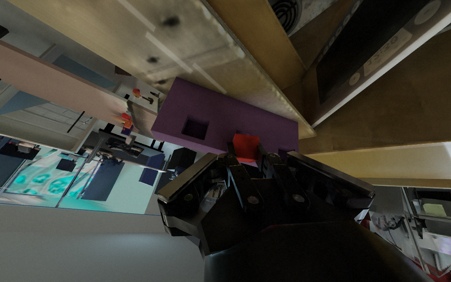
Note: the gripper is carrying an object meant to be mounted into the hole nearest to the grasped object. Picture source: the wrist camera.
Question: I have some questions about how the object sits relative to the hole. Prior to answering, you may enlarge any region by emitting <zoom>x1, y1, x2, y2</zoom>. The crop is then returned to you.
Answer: <zoom>190, 100, 290, 200</zoom>
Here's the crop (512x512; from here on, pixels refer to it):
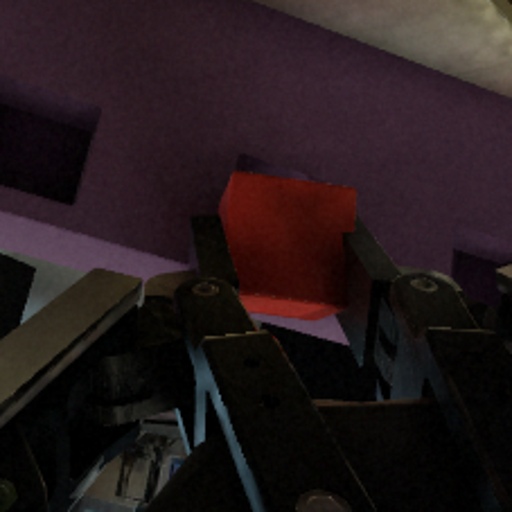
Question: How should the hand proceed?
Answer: Tilt the object's rear end 13° right and 5° toward the top of the picture, pivoting on its leading end. Twist it 5° clockwise, as seen from its rear end. Move the object 7.8 mm right and 16.0 mm toward the top of the picture. Then slide it straight in.
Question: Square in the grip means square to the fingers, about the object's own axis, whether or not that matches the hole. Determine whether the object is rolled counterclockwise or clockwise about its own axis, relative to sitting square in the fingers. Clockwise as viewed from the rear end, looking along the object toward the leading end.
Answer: Clockwise
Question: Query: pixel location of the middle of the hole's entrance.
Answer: (280, 215)
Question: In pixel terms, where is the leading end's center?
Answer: (267, 261)
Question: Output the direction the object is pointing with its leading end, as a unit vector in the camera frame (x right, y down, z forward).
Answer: [-0.06, 0.26, 0.96]
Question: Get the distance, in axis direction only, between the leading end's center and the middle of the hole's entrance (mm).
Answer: 6.6
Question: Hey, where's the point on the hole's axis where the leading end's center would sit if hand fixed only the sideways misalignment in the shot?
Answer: (290, 208)
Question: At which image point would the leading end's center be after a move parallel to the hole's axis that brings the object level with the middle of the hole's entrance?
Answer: (257, 267)
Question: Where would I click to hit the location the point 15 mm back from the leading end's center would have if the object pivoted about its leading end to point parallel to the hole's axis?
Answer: (290, 245)
